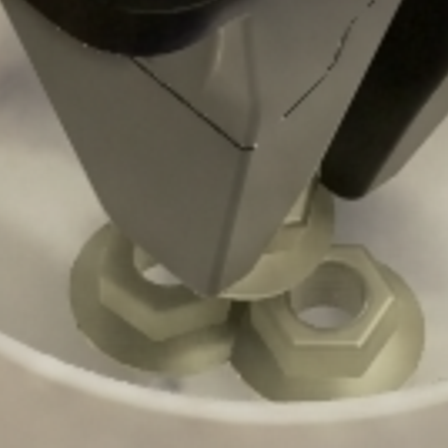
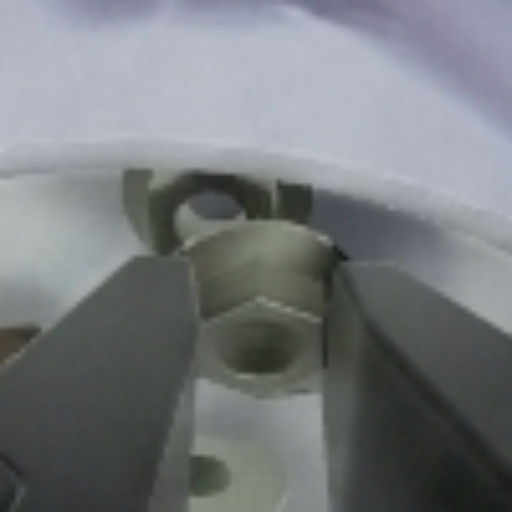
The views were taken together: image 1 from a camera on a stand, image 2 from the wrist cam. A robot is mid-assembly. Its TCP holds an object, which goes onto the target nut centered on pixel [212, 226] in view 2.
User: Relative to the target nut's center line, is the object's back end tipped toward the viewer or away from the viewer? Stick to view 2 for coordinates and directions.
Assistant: away
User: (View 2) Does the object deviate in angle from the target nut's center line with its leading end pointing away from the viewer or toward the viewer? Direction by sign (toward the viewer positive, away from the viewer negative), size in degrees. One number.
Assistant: 12
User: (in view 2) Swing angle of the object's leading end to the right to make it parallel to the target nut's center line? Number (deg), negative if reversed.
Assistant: 7
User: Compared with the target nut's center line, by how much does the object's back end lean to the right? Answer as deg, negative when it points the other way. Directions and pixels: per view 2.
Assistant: 7
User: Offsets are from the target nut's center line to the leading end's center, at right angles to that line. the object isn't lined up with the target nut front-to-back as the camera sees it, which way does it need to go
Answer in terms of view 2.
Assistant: forward, toward the camera
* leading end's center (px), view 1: [234, 210]
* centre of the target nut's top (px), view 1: [170, 251]
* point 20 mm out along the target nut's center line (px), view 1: [174, 88]
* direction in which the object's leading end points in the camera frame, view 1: [-0.31, 0.49, 0.82]
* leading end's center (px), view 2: [256, 293]
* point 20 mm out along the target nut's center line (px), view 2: [184, 388]
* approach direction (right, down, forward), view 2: [0.10, -0.34, 0.93]
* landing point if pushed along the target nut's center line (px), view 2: [259, 262]
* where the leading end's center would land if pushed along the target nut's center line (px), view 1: [233, 245]
